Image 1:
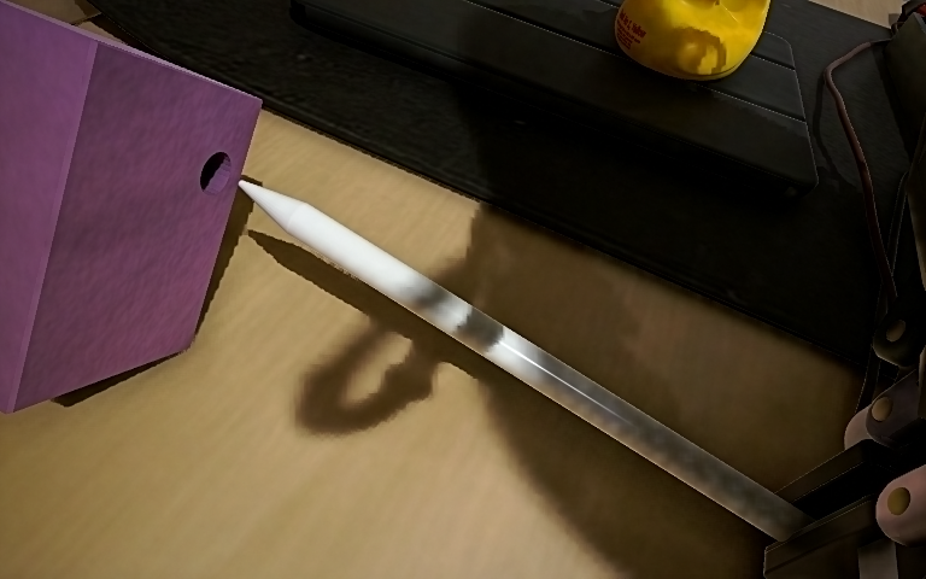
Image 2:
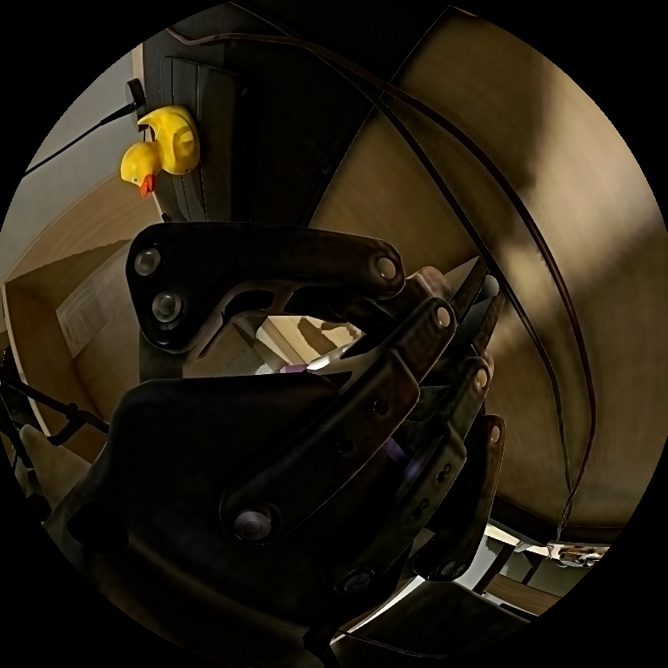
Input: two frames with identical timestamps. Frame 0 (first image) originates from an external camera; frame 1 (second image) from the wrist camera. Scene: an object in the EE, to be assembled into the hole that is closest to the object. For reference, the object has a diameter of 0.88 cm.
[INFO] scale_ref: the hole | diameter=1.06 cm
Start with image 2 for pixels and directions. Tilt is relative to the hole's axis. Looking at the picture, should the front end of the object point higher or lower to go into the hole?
higher

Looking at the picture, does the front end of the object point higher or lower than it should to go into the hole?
lower

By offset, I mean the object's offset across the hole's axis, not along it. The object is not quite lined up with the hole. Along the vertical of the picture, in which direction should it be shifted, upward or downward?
Downward

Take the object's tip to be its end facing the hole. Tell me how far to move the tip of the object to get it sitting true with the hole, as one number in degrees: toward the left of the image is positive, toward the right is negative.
-9°

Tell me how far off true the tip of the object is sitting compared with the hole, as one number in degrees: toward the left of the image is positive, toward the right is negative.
9°
